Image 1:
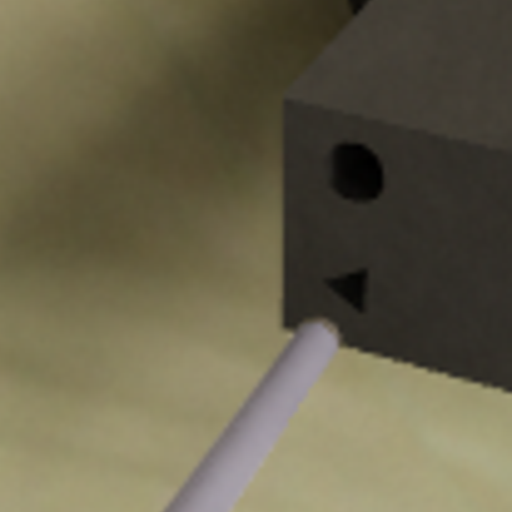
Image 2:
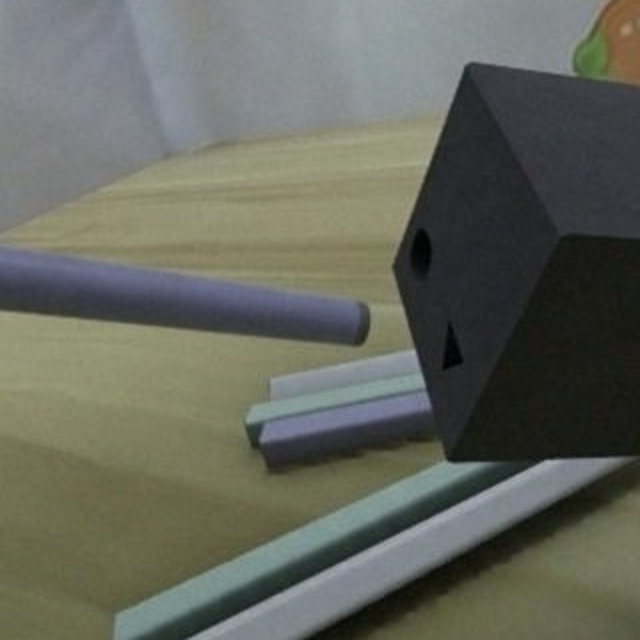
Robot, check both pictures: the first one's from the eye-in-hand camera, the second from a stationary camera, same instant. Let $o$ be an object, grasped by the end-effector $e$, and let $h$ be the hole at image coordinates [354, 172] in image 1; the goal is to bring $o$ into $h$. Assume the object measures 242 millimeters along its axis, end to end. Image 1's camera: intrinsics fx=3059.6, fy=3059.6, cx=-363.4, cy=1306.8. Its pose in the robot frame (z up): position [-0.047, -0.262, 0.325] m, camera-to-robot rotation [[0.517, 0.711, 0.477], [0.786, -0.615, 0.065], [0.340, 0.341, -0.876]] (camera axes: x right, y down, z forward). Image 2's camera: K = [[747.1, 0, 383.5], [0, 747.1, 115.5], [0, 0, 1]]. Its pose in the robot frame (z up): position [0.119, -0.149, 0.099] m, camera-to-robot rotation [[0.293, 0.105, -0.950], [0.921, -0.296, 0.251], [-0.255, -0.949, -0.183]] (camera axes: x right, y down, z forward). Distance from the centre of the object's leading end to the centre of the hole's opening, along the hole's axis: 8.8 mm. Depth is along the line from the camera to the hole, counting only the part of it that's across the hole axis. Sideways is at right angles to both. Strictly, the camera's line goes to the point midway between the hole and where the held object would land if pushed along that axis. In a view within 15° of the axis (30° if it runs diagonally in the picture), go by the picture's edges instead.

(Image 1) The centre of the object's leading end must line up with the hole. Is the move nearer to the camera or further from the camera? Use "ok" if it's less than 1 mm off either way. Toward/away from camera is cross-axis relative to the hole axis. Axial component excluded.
Nearer

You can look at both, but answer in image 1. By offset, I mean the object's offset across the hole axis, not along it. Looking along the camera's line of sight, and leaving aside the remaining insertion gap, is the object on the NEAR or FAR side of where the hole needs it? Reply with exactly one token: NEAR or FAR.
FAR

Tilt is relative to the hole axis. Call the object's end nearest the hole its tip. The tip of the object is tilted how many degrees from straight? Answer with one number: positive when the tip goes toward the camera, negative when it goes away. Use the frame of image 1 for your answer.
-5°

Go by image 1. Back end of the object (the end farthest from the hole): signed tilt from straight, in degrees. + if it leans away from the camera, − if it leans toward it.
-5°

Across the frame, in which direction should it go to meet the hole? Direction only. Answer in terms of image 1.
left

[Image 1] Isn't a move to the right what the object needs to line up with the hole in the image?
No

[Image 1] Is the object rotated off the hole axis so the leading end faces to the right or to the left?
Left

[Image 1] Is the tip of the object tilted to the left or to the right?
The tip is tilted to the left.

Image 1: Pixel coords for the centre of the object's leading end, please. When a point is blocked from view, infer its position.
(321, 334)

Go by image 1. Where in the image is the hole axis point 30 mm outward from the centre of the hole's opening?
(184, 362)

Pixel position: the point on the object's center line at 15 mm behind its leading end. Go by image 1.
(254, 428)

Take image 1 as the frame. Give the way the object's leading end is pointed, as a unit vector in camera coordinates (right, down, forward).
[0.50, -0.72, 0.48]

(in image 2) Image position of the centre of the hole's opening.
(420, 256)

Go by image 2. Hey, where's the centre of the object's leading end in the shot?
(363, 324)

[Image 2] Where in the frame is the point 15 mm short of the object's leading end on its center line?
(198, 303)

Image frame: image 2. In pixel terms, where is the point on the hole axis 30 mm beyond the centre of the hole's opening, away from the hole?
(126, 241)

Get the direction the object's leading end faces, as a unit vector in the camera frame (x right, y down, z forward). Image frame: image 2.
[0.92, 0.21, 0.33]

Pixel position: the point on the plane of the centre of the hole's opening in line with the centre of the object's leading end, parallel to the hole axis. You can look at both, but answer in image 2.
(452, 326)

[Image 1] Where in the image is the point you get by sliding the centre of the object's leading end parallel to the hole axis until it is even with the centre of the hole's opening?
(367, 280)

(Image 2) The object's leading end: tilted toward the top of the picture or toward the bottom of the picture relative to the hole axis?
Down

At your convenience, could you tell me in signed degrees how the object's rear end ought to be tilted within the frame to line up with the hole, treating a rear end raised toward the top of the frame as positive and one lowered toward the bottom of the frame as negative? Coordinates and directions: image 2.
-6°
